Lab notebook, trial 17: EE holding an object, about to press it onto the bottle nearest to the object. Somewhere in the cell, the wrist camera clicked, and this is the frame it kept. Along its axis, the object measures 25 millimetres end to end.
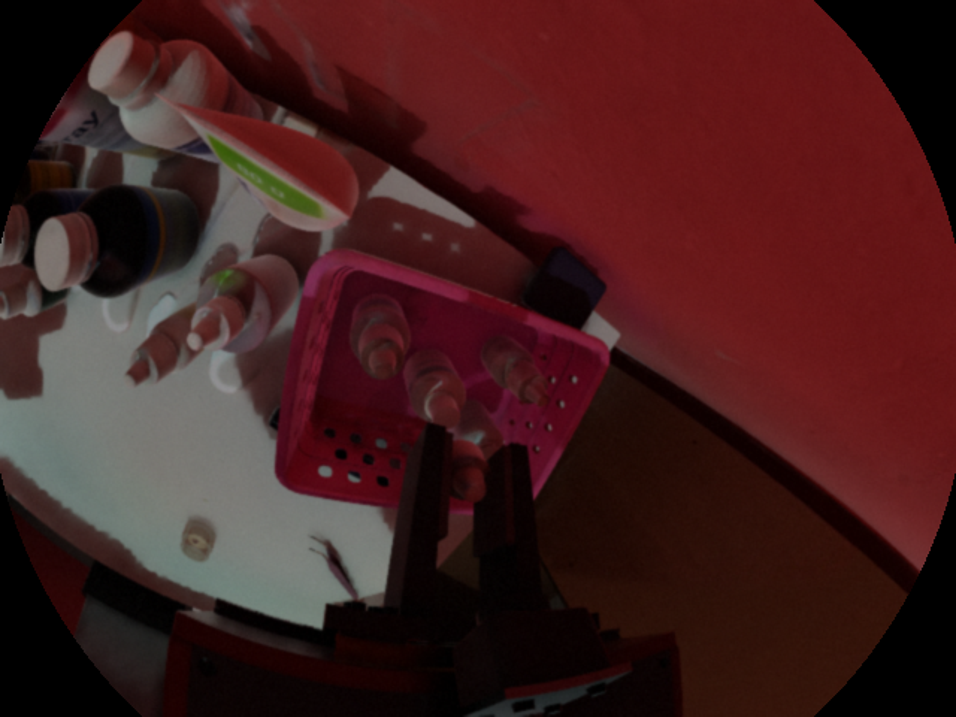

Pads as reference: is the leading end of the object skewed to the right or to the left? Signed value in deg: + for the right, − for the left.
0
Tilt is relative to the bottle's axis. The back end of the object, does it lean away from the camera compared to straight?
No
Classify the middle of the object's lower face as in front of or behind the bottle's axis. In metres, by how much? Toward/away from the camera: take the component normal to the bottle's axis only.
In front, 0.0025 m
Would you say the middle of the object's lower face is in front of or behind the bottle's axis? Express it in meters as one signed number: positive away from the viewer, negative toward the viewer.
-0.0025
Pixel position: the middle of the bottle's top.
(446, 418)
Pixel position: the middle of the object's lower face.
(458, 462)
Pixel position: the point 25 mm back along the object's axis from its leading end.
(474, 493)
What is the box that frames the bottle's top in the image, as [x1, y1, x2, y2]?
[433, 406, 460, 429]
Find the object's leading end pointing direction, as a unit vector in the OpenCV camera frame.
[-0.26, -0.12, 0.96]
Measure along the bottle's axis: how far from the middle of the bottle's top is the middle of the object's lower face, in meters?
0.0342 m
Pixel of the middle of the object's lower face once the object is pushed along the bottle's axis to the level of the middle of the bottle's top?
(440, 416)
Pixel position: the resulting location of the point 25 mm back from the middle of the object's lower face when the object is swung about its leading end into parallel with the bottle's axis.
(477, 508)
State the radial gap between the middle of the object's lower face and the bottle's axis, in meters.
0.0036 m
